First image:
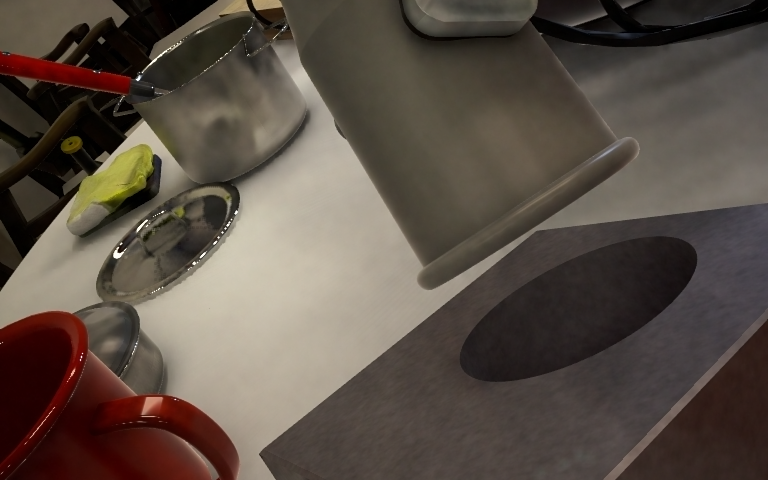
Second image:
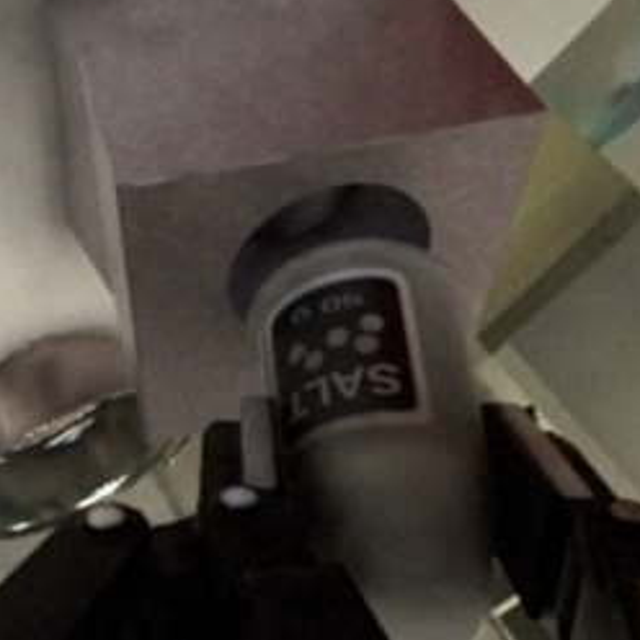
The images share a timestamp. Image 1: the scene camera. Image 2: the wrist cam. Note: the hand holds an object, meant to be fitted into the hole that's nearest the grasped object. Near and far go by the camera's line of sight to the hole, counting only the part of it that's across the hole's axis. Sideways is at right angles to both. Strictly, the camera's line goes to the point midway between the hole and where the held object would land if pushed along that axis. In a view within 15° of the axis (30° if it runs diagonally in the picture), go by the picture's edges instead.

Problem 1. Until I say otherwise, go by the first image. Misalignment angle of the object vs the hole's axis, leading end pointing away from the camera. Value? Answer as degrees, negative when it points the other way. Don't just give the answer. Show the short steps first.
If it were straight, the object would be seen about 75° from end-on
It's seen about 88° from end-on
Its back end leans 88 - 75 = 13° away from the camera, so its leading end points towards the camera
=> -13

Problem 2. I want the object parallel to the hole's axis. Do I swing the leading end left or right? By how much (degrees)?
Left, 5 deg
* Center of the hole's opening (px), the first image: (572, 304)
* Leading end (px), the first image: (532, 225)
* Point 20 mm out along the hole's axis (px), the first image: (522, 212)
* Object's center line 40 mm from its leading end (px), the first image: (412, 45)
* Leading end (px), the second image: (355, 320)
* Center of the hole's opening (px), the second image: (329, 268)
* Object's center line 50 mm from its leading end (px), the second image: (385, 519)
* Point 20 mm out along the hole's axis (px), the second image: (359, 332)
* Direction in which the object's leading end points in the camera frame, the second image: [0.05, -0.72, 0.70]
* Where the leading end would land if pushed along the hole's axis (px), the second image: (330, 266)
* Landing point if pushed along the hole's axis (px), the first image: (574, 302)

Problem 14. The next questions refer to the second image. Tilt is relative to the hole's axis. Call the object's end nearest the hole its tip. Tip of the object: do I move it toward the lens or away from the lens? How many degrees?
Toward the lens, 9°

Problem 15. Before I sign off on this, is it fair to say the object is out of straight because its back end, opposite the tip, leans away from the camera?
No

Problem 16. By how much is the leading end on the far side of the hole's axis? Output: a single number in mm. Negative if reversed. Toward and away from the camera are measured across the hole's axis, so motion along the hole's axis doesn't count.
-0.4

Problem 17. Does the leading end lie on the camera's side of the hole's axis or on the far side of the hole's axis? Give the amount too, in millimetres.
Camera's side, 0.4 mm
